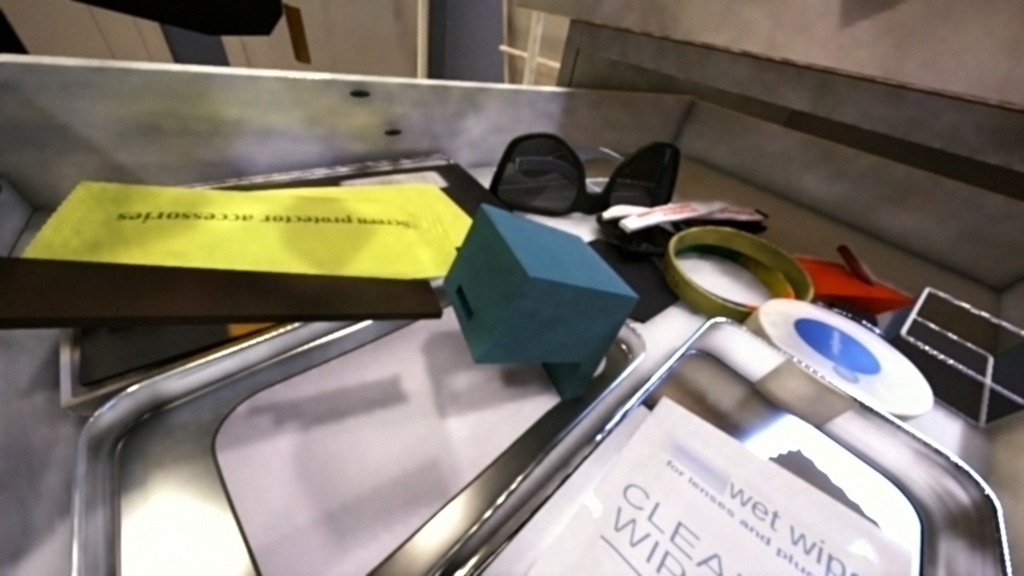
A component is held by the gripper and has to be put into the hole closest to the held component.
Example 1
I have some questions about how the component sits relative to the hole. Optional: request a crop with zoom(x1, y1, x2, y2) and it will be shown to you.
zoom(250, 150, 550, 450)
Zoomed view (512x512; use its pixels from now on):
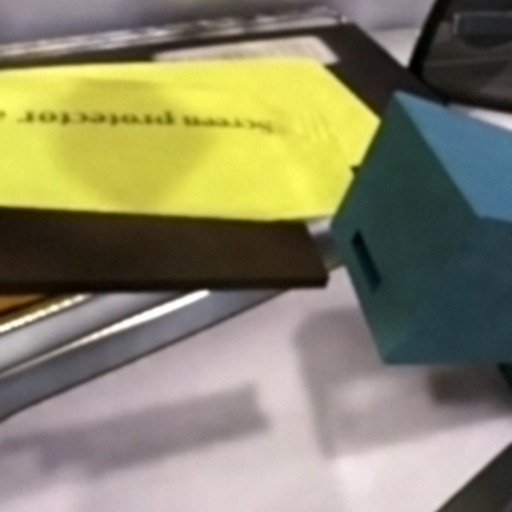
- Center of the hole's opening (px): [365, 260]
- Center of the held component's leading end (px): [317, 254]
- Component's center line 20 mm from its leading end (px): [146, 252]
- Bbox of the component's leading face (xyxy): [305, 222, 330, 288]
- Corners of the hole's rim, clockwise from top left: [358, 228], [381, 280], [372, 296], [350, 242]
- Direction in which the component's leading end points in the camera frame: [0.81, 0.03, 0.58]
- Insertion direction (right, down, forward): [0.79, 0.13, 0.60]
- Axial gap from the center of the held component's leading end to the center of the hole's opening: 9.4 mm
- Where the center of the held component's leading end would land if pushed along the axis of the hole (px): [378, 261]
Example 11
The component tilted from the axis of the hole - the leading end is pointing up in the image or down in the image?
Up
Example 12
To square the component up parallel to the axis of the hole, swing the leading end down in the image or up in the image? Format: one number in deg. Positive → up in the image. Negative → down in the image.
-6
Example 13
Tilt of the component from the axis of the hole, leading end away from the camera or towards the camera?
Towards
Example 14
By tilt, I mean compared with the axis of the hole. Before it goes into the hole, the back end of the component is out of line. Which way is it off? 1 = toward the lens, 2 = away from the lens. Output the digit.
2
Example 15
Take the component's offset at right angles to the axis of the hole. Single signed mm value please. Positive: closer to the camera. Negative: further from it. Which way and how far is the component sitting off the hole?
3.8
